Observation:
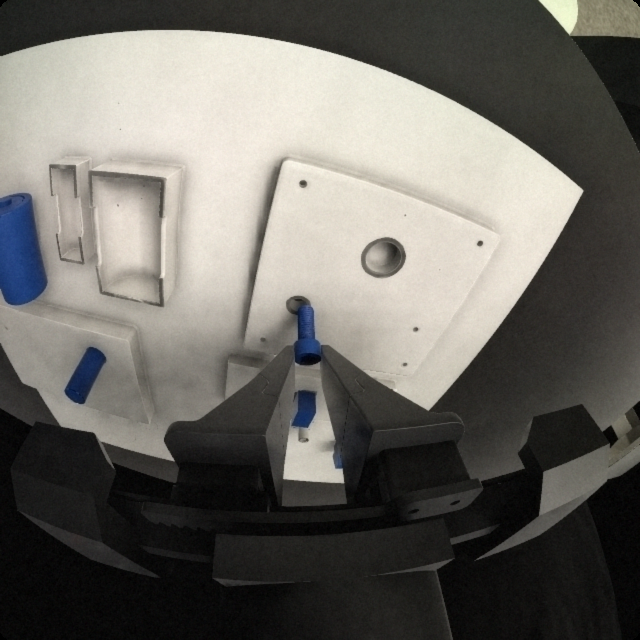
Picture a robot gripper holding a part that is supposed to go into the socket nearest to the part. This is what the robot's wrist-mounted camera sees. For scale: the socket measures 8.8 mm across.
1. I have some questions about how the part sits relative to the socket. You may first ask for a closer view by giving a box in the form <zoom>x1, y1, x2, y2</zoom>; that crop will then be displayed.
<zoom>270, 270, 370, 370</zoom>
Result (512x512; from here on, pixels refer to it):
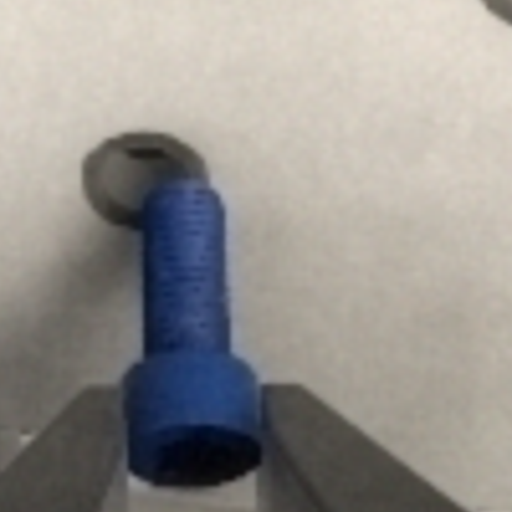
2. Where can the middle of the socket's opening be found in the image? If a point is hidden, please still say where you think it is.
(145, 182)
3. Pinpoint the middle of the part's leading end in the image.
(182, 204)
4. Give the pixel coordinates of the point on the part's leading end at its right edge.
(224, 204)
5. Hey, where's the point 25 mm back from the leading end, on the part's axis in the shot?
(191, 428)
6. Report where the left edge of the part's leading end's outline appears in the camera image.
(140, 205)
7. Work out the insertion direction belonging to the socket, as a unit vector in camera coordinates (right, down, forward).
[-0.04, -0.65, 0.76]
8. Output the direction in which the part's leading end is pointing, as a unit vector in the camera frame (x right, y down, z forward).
[-0.06, -0.82, 0.57]
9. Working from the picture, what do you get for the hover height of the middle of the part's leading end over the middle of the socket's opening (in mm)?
4 mm
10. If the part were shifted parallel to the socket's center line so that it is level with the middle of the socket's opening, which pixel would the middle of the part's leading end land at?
(182, 183)
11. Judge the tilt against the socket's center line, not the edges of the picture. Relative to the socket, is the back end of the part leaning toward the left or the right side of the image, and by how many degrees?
Toward the right side, 2 degrees
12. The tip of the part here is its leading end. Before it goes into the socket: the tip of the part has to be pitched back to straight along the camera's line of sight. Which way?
Away from the lens
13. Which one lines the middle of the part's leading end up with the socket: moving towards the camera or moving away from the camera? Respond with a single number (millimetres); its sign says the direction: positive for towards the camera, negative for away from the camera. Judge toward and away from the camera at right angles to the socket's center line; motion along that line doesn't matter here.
0
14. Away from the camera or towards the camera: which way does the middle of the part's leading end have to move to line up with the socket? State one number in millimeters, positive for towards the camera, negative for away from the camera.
0
